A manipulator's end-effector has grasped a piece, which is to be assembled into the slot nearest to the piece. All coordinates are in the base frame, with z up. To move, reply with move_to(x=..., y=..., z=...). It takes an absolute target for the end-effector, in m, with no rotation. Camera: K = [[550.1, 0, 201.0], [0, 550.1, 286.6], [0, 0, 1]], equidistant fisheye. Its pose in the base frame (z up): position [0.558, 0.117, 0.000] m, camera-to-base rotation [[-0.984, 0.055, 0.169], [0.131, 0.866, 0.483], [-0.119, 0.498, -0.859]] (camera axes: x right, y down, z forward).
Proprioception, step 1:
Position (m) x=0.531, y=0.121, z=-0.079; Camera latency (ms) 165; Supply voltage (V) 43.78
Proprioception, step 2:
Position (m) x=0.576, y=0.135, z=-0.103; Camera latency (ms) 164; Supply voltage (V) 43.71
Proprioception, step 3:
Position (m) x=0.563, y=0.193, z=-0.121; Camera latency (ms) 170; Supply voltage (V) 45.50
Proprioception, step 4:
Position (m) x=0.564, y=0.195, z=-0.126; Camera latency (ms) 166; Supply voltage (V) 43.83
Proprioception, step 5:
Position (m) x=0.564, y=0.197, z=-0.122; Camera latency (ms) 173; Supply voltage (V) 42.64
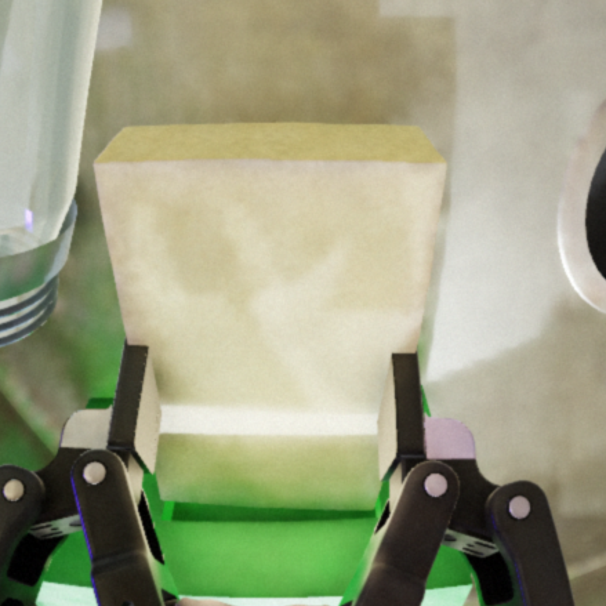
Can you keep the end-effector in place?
move_to(x=0.564, y=0.197, z=-0.122)

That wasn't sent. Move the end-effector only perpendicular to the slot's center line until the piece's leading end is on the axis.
move_to(x=0.563, y=0.197, z=-0.122)
